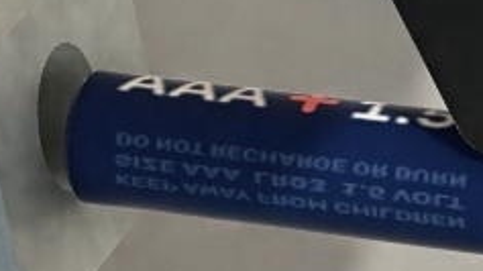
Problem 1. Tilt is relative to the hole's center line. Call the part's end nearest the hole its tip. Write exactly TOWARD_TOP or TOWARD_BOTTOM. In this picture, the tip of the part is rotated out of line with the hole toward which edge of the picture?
TOWARD_TOP
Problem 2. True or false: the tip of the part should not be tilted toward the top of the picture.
True
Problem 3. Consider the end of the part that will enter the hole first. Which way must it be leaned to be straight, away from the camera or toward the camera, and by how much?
Away from the camera, 4°
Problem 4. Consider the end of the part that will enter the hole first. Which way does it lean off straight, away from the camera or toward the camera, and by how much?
Toward the camera, 4°
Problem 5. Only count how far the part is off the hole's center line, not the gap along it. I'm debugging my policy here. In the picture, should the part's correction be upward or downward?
Upward
